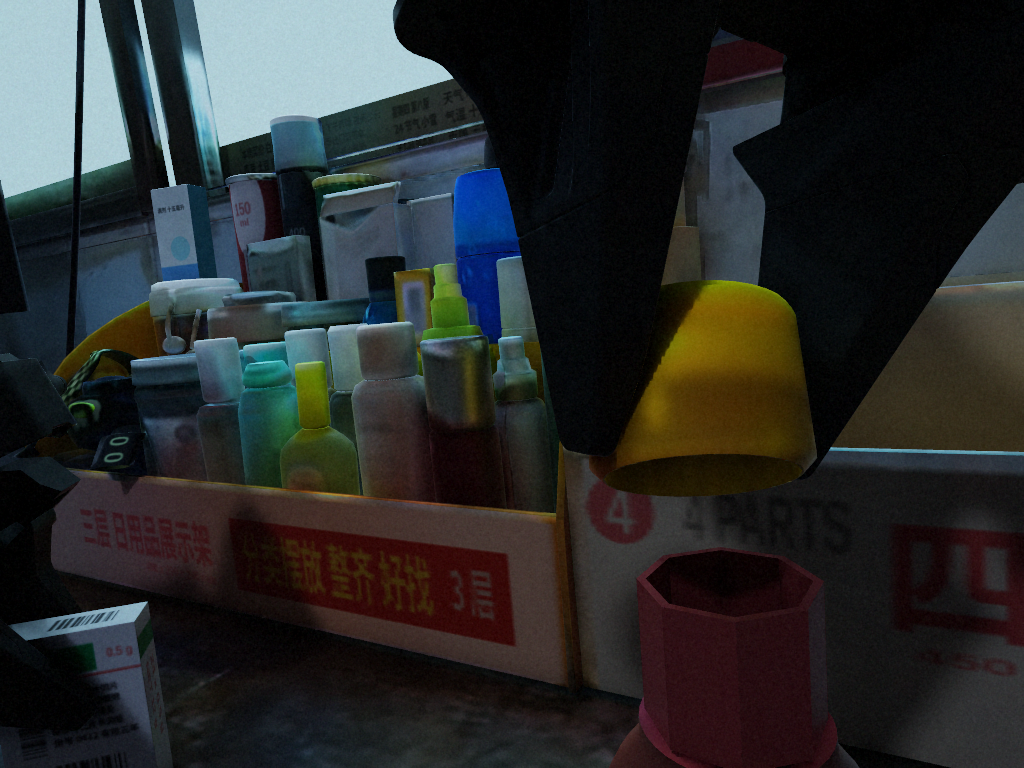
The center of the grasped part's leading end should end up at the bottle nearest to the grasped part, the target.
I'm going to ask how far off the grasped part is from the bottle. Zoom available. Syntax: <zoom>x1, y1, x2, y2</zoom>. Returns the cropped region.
<zoom>440, 190, 970, 720</zoom>
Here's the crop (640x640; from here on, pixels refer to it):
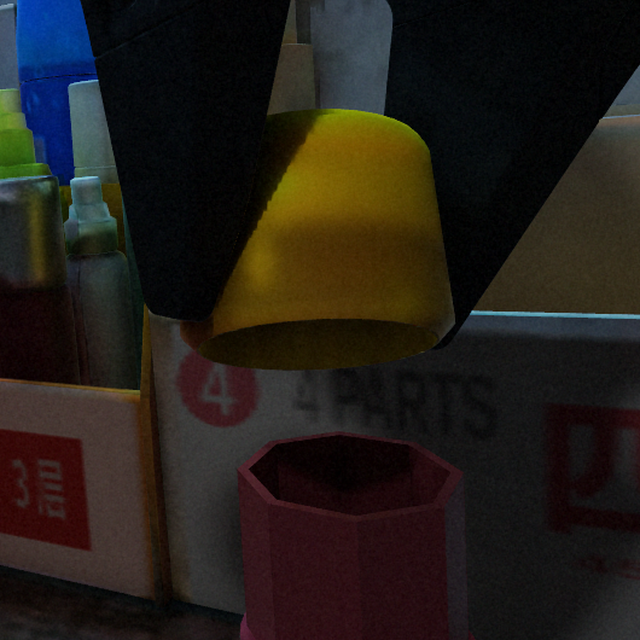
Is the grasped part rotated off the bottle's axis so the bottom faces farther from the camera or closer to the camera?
closer
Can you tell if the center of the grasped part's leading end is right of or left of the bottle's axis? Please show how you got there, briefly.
Bottom at (313, 347), bottle at (346, 470)
Gap along the axis ≈ 17.7 mm
Pushed straight on, it lands at (320, 478)
Its miss has a component of 26.7 px left
Scale that way ≈ 7.89 px/mm
Offset = 26.7 / 7.89 = 3.4 mm
=> left
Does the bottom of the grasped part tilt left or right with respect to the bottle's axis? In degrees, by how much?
2° right
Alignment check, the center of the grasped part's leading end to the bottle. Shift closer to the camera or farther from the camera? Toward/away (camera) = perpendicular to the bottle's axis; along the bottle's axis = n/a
farther
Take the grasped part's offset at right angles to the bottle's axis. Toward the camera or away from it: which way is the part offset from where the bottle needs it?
Toward
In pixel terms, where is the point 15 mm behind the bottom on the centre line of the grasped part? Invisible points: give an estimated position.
(304, 238)
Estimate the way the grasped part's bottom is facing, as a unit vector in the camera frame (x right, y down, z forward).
[-0.01, 0.94, -0.35]
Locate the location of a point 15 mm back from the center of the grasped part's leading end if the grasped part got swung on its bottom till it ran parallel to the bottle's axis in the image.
(307, 232)
